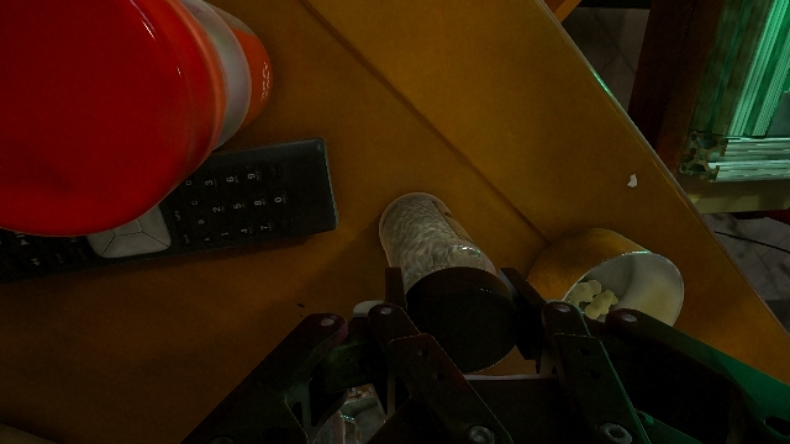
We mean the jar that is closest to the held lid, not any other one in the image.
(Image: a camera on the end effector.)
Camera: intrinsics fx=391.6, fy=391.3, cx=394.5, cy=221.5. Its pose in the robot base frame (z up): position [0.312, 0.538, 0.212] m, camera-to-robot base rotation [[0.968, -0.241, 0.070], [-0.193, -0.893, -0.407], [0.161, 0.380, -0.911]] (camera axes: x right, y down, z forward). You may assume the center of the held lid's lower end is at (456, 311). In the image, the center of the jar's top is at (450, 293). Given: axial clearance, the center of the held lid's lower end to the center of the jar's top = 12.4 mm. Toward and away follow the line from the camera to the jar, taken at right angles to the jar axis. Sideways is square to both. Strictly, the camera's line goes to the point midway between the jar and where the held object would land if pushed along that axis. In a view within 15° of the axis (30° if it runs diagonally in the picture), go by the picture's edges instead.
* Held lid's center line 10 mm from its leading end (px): (460, 329)
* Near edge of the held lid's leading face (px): (434, 271)
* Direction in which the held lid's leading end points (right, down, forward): [-0.03, -0.50, 0.87]
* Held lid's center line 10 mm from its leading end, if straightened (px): (464, 327)
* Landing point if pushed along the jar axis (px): (447, 294)
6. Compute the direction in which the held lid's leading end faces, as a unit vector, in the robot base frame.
[0.15, 0.10, -0.98]
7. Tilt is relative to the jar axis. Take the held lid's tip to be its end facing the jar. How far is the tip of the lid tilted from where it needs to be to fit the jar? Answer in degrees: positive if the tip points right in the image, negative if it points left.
+10.1°
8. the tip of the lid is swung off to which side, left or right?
right
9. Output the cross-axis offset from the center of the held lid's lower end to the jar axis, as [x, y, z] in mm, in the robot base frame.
[1.3, 0.3, 0.0]
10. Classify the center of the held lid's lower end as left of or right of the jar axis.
Left
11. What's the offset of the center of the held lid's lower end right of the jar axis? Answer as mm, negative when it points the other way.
-1
